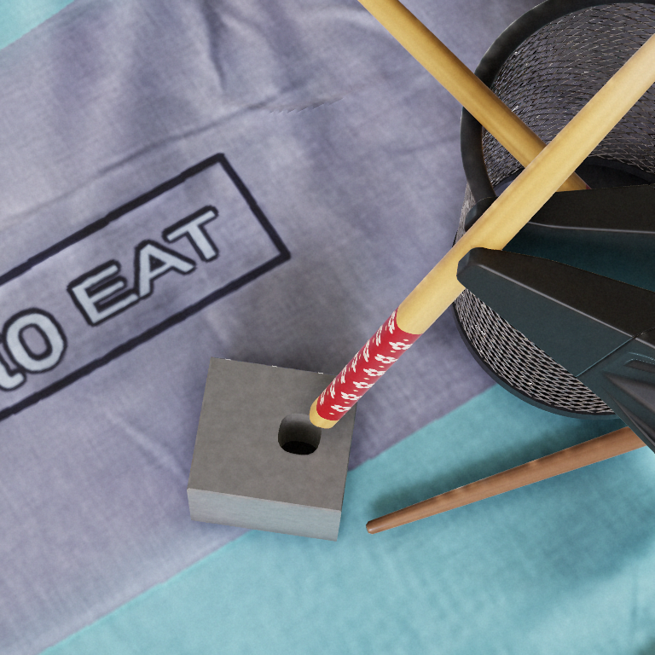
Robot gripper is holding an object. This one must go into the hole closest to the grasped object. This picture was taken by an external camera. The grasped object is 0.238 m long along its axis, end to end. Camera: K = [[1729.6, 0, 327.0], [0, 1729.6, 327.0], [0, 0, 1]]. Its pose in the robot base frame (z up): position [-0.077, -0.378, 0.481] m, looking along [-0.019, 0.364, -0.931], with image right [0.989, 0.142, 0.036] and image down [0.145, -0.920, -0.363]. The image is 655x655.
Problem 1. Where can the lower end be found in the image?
(322, 415)
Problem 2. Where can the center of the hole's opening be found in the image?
(299, 434)
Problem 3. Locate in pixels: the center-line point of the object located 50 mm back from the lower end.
(372, 361)
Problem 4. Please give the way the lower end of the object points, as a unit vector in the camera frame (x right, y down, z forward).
[-0.24, 0.31, 0.92]
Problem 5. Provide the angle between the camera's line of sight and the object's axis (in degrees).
20.7°
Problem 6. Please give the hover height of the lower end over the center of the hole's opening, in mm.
9 mm
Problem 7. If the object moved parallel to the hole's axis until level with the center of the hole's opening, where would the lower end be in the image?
(321, 425)
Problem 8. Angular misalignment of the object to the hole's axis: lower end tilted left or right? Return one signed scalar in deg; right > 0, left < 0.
-12.2
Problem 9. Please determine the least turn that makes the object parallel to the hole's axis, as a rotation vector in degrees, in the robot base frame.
[-1, -12, 0]
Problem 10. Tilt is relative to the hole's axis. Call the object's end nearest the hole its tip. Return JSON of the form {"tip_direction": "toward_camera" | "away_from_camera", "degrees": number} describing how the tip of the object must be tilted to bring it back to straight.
{"tip_direction": "toward_camera", "degrees": 1.9}
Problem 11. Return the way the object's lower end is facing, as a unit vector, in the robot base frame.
[-0.21, 0.02, -0.98]
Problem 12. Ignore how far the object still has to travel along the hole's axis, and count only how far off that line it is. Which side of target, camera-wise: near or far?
Far.
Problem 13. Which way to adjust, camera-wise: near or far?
Near.
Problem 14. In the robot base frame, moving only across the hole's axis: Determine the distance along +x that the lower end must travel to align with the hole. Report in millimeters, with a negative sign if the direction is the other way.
-6
